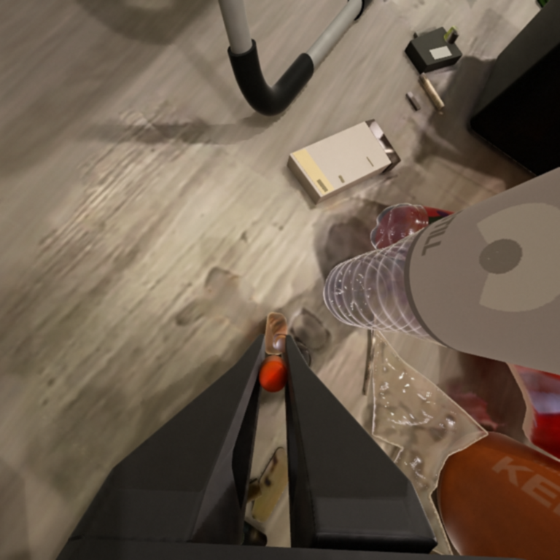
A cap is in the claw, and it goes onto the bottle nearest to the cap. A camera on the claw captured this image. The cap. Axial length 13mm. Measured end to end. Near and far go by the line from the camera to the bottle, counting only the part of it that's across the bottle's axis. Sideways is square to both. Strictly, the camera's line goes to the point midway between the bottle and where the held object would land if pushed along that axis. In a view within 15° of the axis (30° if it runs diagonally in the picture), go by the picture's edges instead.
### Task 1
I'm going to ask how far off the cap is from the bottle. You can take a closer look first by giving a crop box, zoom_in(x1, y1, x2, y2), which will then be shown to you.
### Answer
zoom_in(210, 300, 310, 400)
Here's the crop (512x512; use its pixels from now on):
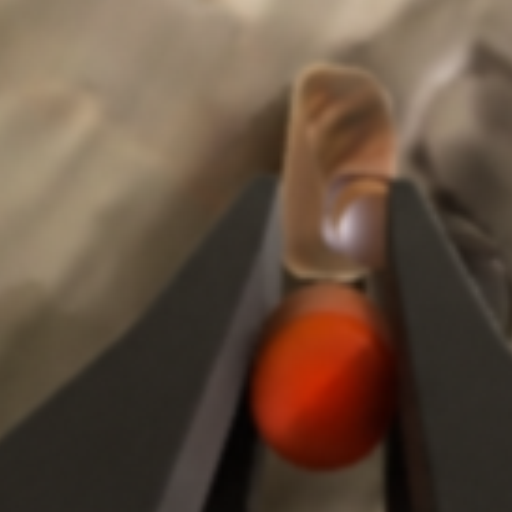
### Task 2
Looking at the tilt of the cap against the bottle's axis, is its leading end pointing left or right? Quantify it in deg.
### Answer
4 deg right
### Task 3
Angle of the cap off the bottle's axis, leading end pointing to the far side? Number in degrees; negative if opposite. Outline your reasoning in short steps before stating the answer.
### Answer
Leading end at (326, 351)
10 mm back along its center line: (324, 382)
If it were straight, that would be at (340, 393)
The difference has a component of 17.2 px to the near side
At about 12.24 px/mm, that's 17.2 / 12.24 = 1.4 mm
Its back end leans asin(1.4 / 10) = 8° that way, so its leading end points to the far side
Answer: 8
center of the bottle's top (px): (376, 230)
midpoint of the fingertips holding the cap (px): (334, 219)
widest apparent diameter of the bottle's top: 77 px
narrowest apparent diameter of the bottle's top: 73 px
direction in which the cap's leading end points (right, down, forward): [-0.02, 0.21, 0.98]
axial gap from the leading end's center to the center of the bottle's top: 28.3 mm
